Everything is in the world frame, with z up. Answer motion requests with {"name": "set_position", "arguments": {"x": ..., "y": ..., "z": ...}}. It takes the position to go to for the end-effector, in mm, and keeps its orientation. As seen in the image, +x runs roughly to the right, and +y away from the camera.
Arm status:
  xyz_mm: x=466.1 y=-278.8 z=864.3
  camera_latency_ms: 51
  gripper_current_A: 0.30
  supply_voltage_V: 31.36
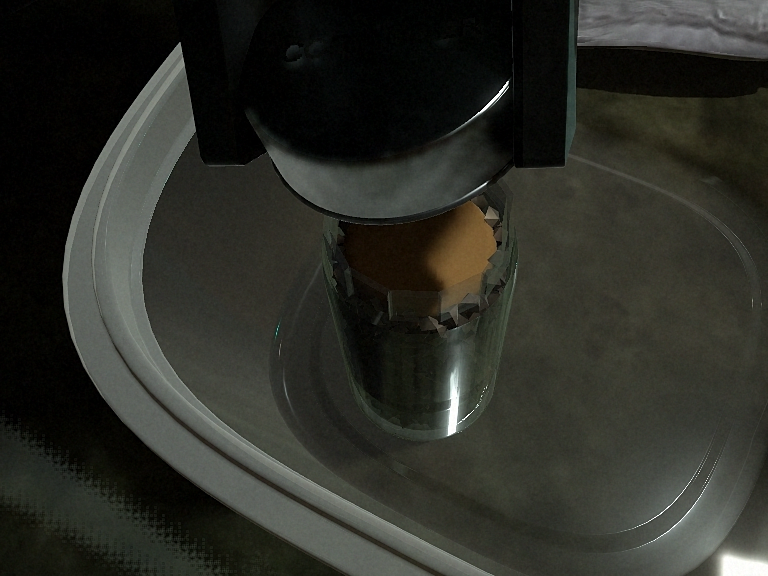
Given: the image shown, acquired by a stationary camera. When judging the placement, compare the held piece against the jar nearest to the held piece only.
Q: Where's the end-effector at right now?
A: x=466.1 y=-278.8 z=864.3

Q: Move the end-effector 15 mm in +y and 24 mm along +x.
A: {"name": "set_position", "arguments": {"x": 490.1, "y": -263.8, "z": 864.3}}
